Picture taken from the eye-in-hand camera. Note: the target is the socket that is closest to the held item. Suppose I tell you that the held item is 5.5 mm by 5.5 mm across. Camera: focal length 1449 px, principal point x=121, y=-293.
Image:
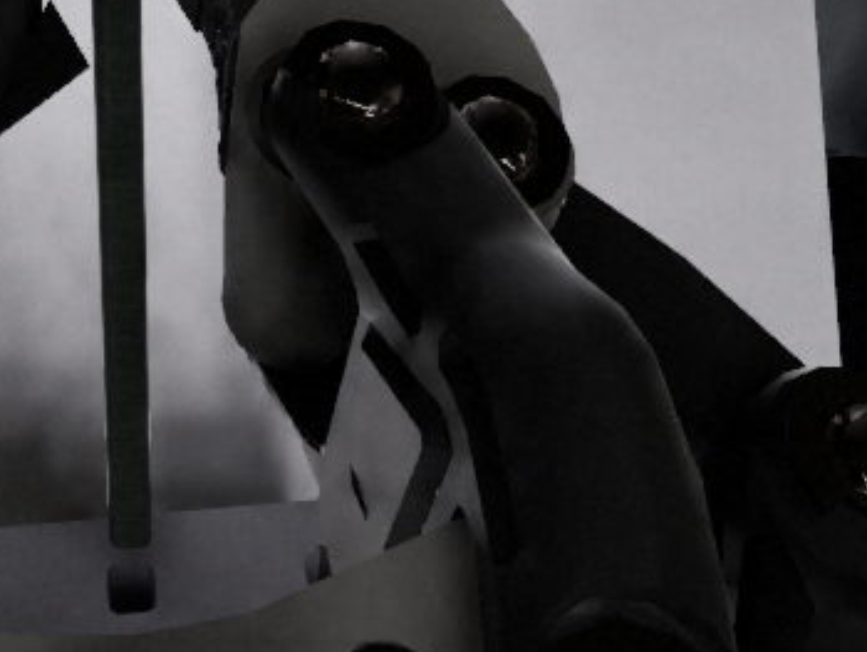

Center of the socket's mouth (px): x=131, y=587
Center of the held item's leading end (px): x=130, y=532
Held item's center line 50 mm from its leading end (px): x=123, y=262
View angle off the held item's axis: 32.1°
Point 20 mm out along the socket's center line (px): x=127, y=500
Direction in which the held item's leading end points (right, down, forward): [0.02, 0.88, 0.47]
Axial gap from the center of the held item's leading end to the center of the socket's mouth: 1 mm
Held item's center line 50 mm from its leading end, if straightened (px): x=120, y=291
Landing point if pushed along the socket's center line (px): x=130, y=535

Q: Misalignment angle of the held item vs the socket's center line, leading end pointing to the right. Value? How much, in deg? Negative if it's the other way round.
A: -0.6

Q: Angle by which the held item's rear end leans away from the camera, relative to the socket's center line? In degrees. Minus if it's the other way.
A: 4.4

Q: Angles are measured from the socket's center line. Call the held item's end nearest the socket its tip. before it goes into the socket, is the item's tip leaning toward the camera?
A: yes

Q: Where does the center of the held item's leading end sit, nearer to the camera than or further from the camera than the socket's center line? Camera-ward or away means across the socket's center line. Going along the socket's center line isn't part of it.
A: Further

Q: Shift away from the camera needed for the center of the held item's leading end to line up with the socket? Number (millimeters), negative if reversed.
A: -6
